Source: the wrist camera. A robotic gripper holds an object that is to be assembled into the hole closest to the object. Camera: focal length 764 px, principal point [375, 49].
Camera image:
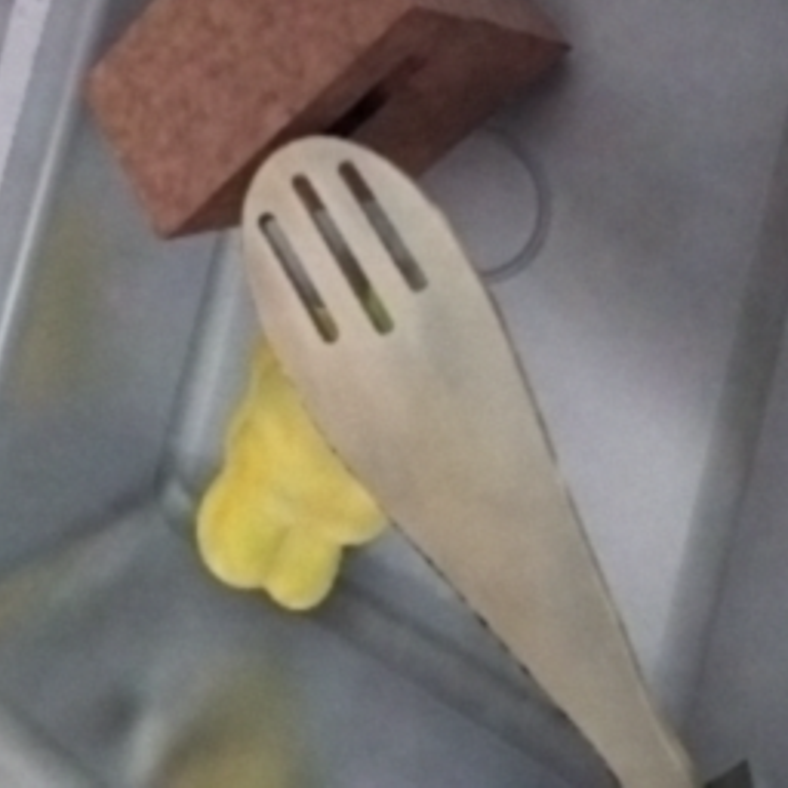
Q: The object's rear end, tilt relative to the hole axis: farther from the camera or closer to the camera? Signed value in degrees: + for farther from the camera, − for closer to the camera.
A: 1
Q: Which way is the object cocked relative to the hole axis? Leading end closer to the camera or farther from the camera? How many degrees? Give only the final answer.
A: Closer, 1 deg
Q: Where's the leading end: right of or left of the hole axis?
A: Left
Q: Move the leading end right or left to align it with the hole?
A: Right
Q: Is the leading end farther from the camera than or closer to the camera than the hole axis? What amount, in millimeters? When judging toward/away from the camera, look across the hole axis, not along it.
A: Closer, 14 mm
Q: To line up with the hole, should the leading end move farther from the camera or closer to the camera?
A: Farther
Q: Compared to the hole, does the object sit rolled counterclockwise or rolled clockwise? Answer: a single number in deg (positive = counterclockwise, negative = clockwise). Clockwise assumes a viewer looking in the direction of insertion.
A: -20
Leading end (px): [280, 149]
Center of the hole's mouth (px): [350, 121]
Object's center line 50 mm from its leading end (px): [458, 447]
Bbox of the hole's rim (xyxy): [271, 54, 428, 182]
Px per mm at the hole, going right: 5.6
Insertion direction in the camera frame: [-0.53, -0.76, 0.37]
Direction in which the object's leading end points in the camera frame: [-0.53, -0.77, 0.36]
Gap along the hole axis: 2 mm
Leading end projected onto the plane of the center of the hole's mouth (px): [274, 139]
